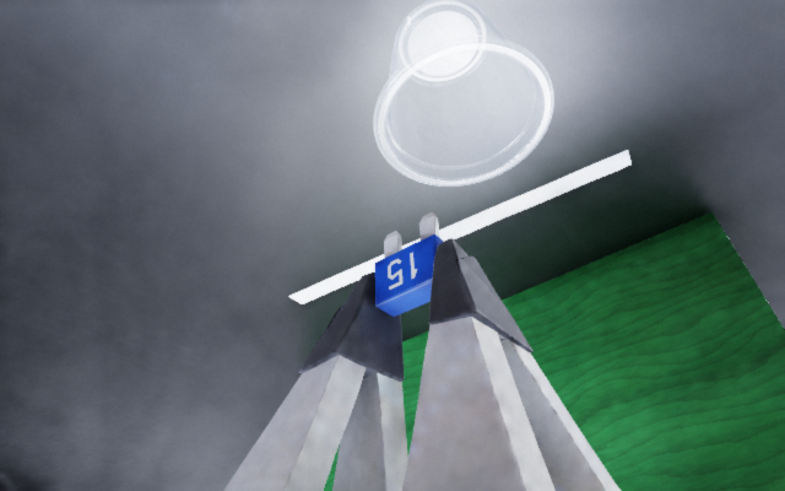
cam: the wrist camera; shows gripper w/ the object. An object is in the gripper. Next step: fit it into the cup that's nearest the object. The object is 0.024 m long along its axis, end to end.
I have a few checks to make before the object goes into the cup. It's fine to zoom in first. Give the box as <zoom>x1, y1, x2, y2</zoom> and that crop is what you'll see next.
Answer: <zoom>230, 10, 590, 370</zoom>
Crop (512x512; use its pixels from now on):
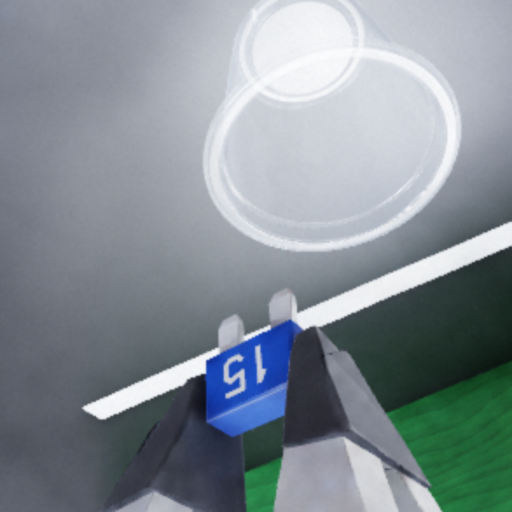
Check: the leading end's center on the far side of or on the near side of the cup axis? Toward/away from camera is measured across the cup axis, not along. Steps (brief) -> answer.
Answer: Leading end at [255, 304], cup at [332, 161]
Gap along the axis ≈ 6.6 mm
Pushed straight in, it lands at [251, 279]
Its miss has a component of 97.6 px to the far side
Scale that way ≈ 4.01 px/mm
Offset = 97.6 / 4.01 = 24.3 mm
=> far side
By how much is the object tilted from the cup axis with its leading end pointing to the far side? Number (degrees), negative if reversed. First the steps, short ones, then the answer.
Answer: Leading end at [255, 304]
20 mm back along its center line: [261, 393]
If it were straight, that would be at [267, 390]
The difference has a component of 2.2 px to the far side
At about 3.31 px/mm, that's 2.2 / 3.31 = 0.7 mm
Its rear end leans asin(0.7 / 20) = 2° that way, so its leading end points to the near side
=> -2
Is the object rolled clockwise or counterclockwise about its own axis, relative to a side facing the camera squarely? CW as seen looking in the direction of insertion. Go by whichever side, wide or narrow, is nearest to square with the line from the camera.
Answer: counterclockwise
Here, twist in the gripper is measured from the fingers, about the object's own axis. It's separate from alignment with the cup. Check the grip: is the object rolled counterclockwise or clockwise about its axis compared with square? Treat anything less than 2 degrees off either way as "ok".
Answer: ok
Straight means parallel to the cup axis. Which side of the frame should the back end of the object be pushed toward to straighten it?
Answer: Right
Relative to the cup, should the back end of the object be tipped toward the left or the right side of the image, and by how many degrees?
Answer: Toward the right side, 4 degrees
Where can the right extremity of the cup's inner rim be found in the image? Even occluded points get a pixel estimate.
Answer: [444, 136]
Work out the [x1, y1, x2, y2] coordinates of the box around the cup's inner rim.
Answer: [222, 61, 444, 241]
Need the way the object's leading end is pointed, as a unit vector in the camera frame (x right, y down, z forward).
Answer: [-0.03, -0.80, 0.60]
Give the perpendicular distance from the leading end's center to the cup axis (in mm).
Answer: 30.6
